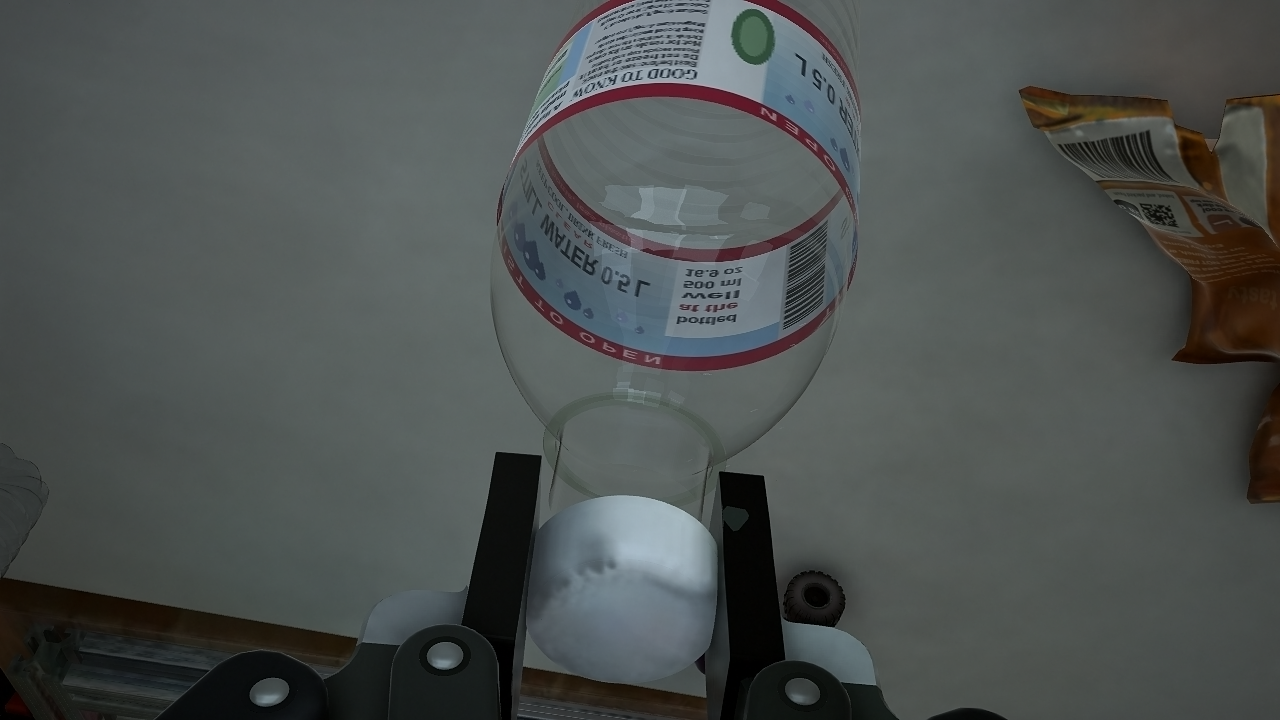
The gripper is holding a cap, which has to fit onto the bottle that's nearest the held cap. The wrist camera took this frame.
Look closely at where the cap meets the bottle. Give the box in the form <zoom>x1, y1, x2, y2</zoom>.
<zoom>530, 410, 800, 680</zoom>
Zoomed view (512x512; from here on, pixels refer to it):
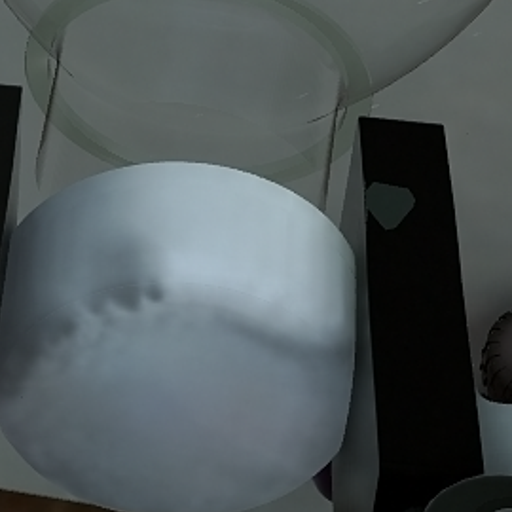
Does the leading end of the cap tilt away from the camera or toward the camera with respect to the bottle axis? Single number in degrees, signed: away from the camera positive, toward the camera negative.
+12
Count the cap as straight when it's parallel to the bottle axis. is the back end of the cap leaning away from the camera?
no
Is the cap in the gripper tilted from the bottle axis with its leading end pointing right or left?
left
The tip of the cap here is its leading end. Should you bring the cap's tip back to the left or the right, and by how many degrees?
The right, 5°
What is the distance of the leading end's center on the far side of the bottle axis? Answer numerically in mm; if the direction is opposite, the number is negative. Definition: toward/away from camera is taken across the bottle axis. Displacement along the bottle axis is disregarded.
+7.2
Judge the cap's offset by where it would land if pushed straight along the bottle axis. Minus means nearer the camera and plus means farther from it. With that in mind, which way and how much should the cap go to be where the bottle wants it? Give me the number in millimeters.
-7.2 mm
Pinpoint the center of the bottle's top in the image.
(179, 191)
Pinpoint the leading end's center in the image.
(178, 291)
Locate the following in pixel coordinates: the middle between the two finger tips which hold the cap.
(185, 207)
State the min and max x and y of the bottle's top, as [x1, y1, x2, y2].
[33, 100, 326, 274]
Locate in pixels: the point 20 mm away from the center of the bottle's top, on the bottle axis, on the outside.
(141, 425)
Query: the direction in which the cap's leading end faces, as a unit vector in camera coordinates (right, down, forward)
[0.01, -0.60, 0.80]
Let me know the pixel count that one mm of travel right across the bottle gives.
13.1
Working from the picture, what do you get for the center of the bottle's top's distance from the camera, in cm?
16.7 cm
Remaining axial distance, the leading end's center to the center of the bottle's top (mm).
4.3 mm
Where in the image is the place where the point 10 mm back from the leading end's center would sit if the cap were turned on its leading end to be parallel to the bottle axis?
(160, 406)
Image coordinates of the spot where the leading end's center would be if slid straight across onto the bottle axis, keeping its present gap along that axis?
(171, 238)
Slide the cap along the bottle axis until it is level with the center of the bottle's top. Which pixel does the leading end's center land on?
(186, 245)
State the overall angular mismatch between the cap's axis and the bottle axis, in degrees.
13
